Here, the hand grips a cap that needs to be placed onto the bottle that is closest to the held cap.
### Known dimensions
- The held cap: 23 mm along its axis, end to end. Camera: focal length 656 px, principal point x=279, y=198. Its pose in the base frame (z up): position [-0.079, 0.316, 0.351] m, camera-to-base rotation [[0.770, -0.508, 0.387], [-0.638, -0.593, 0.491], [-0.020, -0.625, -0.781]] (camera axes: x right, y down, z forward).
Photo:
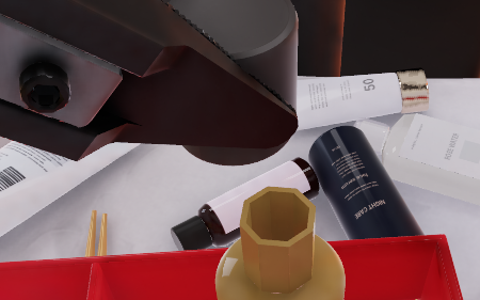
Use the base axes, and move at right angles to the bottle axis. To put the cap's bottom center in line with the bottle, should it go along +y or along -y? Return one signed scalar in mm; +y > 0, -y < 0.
-1

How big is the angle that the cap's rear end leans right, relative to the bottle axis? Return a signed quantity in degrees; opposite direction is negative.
1

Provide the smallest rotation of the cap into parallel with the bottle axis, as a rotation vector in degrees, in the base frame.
[0, -1, 0]

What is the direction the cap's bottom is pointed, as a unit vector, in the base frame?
[-0.02, -0.01, -1.00]

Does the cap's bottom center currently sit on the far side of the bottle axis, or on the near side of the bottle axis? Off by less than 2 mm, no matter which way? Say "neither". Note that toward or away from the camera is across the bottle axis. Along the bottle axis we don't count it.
near side

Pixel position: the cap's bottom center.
x=235, y=123

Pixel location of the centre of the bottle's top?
x=277, y=215

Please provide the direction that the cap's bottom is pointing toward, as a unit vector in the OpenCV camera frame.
[0.01, 0.64, 0.77]

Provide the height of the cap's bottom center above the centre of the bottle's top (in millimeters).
33 mm

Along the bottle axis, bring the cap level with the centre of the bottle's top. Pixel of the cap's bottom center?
x=246, y=230
